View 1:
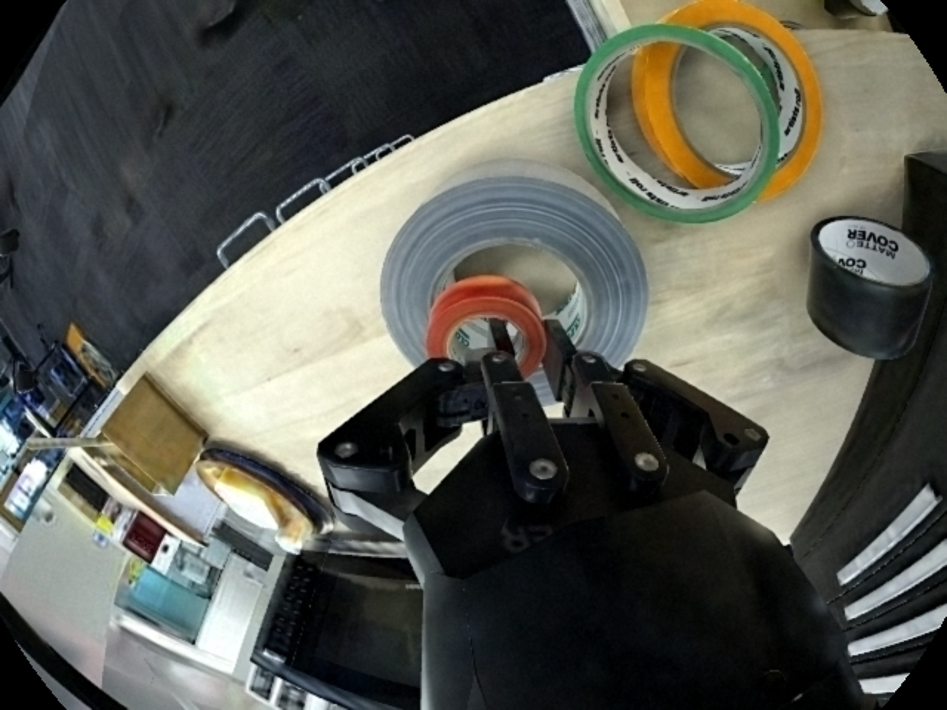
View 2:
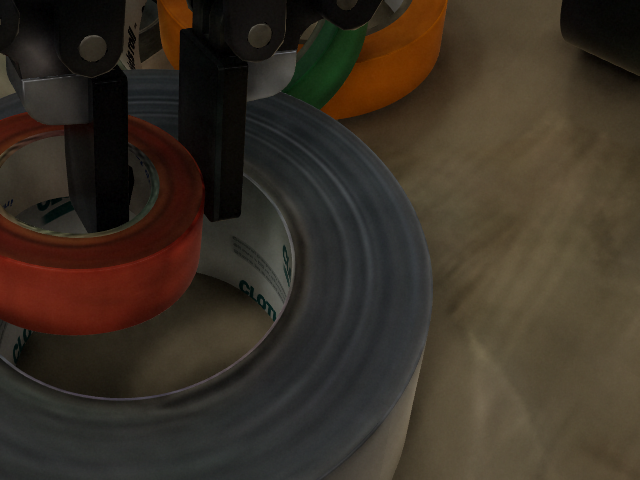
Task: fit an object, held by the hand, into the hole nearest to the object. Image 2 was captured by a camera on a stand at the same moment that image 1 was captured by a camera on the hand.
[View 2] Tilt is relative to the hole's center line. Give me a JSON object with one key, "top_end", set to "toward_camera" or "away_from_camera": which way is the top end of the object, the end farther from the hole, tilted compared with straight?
{"top_end": "away_from_camera"}
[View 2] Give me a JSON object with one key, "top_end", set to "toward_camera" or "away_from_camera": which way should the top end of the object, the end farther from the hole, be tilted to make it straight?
{"top_end": "toward_camera"}
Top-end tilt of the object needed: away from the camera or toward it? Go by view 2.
The top end needs tilting 4° toward the camera.
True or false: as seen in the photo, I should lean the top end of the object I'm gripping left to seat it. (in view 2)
True
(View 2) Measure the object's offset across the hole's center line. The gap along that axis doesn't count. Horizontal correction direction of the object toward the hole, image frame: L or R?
R
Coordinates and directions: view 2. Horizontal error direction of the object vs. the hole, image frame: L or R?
L
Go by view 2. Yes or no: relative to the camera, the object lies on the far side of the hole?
No
